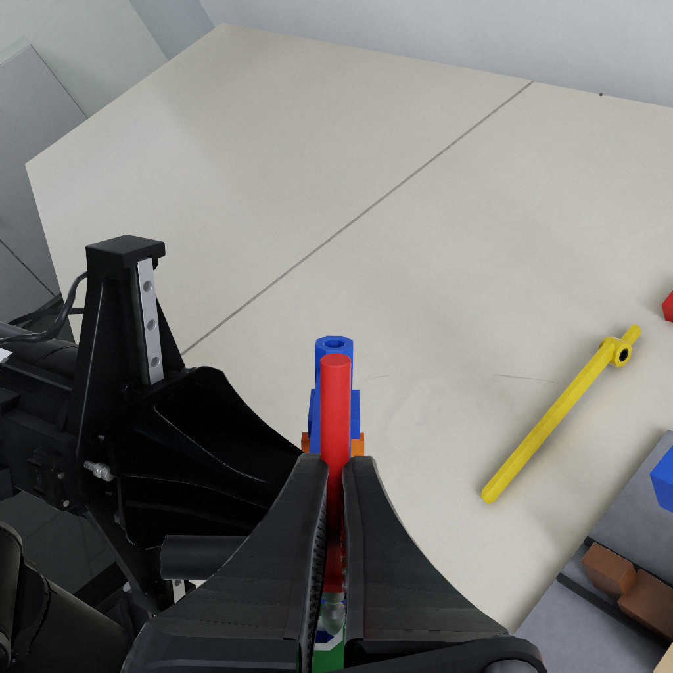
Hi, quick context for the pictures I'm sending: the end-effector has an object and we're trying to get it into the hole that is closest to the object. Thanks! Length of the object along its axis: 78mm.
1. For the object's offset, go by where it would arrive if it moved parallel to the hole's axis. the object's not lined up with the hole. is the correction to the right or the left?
to the left
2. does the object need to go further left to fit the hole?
yes
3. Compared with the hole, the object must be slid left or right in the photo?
Left
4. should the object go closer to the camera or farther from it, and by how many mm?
farther from the camera, 1.7 mm
